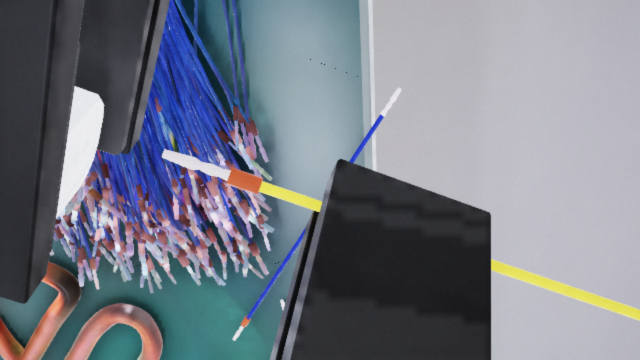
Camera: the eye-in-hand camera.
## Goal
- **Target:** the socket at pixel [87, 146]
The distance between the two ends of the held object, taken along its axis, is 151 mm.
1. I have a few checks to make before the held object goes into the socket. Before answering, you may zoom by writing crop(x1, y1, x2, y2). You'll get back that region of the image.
crop(40, 70, 290, 320)
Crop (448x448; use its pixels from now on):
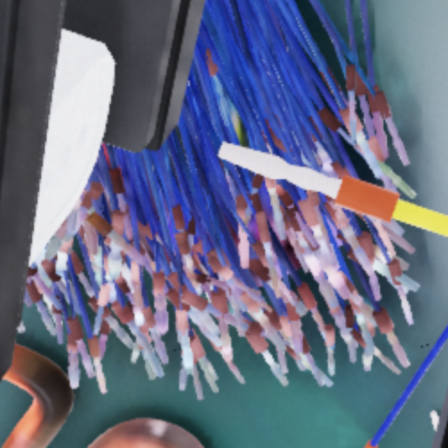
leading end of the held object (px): (220, 149)
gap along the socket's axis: 13 mm
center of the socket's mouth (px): (85, 136)
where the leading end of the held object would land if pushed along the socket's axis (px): (94, 105)
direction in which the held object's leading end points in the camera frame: [-0.94, -0.32, -0.10]
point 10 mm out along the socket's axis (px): (185, 171)
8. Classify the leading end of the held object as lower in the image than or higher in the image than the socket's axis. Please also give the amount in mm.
higher, 3 mm
